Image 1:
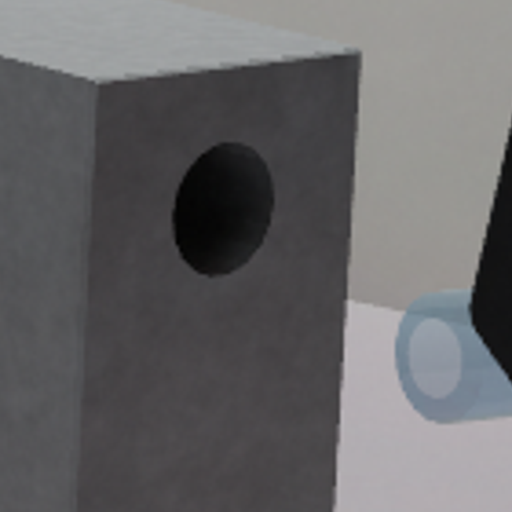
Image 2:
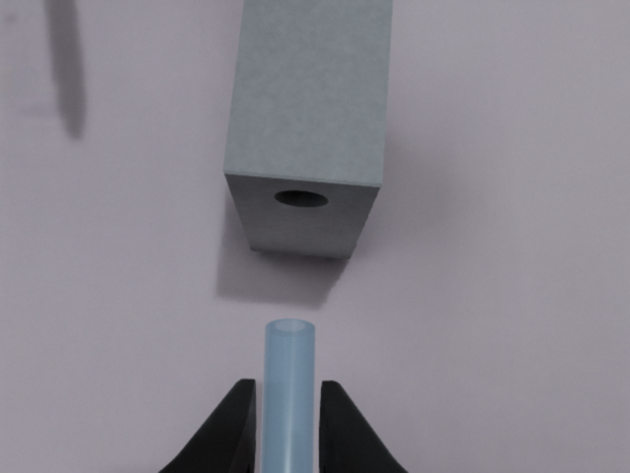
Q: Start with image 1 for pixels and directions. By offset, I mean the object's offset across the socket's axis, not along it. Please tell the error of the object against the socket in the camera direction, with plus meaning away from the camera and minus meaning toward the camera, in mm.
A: +2 mm

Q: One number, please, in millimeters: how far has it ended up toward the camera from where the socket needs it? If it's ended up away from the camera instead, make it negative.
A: -2 mm

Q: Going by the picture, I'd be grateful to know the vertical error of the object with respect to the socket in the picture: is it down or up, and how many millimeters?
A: Down, 6 mm

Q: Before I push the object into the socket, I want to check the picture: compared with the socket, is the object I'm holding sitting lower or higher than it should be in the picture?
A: lower

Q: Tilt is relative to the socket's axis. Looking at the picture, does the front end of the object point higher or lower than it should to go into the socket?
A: lower
